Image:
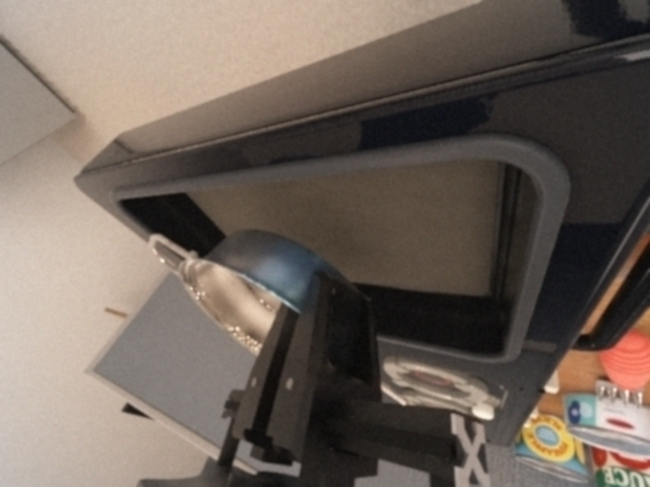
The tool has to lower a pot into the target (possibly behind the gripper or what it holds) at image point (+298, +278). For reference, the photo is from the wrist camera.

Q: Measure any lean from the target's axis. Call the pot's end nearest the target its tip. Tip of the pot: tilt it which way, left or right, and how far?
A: 10° to the left
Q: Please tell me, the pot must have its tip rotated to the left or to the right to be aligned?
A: To the left.
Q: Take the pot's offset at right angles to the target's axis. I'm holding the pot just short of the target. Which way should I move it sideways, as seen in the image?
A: Left.
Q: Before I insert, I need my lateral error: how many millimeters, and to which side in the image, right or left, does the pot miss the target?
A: 2 mm, right
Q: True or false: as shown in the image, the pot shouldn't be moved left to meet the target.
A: False
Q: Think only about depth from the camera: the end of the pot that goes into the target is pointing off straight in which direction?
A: Away from the camera
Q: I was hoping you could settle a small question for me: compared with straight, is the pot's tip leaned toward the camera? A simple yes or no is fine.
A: No
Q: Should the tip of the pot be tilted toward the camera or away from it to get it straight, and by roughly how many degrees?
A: Toward the camera, 4°
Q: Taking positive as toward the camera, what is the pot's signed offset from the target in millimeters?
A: +8 mm
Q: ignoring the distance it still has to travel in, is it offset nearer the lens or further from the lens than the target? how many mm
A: nearer the lens, 8 mm
